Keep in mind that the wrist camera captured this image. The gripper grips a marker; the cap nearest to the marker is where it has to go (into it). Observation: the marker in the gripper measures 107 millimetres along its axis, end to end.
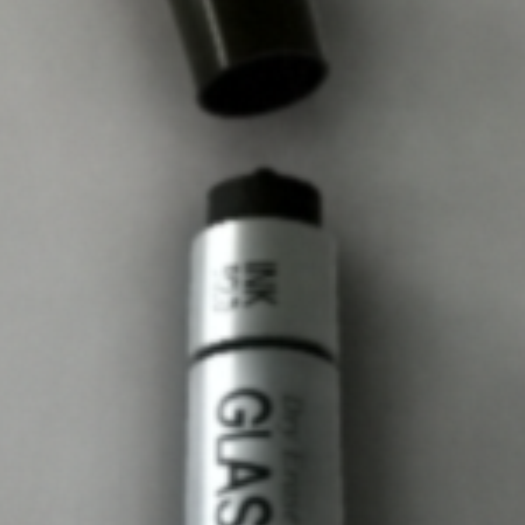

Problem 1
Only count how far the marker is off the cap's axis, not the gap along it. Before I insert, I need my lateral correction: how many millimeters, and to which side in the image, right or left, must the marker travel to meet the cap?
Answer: 2.5 mm, right
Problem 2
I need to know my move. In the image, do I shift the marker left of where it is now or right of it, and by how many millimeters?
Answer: Right of it, 2.5 mm
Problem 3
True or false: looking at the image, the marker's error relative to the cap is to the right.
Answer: False
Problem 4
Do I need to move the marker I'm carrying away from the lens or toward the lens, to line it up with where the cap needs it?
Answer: I need to move it toward the lens.
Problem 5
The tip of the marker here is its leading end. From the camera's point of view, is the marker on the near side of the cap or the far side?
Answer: The far side.
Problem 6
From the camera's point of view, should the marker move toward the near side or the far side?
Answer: Toward the near side.
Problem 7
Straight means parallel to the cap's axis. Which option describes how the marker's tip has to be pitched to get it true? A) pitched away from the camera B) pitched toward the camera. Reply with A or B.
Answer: B
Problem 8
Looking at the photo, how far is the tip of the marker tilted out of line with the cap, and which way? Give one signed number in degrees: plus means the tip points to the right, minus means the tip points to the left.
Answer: 13.4°
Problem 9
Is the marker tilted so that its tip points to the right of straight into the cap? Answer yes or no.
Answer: yes
